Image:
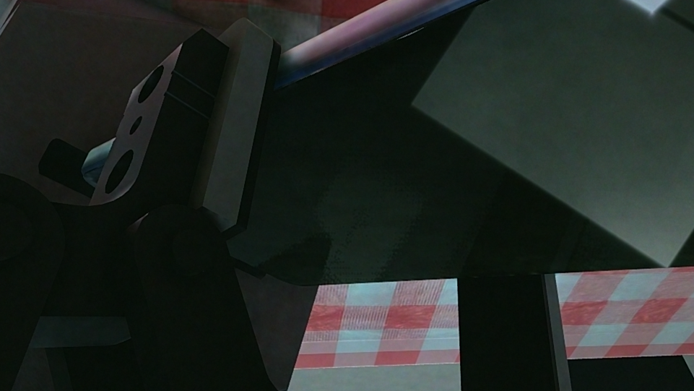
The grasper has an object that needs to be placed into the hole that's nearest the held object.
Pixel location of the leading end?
(200, 227)
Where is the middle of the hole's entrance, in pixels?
(169, 215)
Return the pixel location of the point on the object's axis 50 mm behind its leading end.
(303, 206)
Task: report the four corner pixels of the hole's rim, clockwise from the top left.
(53, 135), (274, 250), (263, 281), (34, 171)
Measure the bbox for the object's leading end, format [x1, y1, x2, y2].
[88, 164, 291, 281]
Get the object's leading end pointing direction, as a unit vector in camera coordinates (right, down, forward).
[-0.66, 0.15, 0.73]
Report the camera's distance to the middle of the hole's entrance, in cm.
20.1 cm
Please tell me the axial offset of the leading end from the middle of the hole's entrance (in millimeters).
16.6 mm
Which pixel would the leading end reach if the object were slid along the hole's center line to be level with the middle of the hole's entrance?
(174, 232)
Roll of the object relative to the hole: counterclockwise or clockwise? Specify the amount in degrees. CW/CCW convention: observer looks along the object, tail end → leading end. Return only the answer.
0°
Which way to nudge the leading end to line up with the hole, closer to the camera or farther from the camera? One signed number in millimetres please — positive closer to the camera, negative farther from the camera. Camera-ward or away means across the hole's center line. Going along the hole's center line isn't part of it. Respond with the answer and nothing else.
0.6
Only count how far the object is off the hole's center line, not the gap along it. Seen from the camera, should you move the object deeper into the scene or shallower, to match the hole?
Shallower
